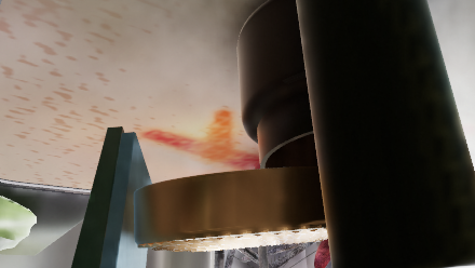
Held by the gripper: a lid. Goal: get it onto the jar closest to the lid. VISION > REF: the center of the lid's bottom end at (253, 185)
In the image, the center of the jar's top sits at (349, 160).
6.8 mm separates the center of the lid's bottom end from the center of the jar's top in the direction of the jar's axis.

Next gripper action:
Tilt the lid's rear end 12° toward the viewer, pivoting on its leading end. Move the lid 24 mm to the right and 9 mm away from the viewer. Then push it straight on.

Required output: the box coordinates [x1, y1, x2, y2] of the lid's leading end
[133, 166, 368, 199]

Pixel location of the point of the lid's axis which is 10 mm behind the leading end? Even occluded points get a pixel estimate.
(256, 228)

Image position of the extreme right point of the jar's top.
(440, 149)

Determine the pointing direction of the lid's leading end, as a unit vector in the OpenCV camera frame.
[-0.08, -0.97, 0.23]

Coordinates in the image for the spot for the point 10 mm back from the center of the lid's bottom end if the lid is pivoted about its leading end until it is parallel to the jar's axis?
(256, 227)

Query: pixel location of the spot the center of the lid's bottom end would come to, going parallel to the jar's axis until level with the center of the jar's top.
(251, 159)
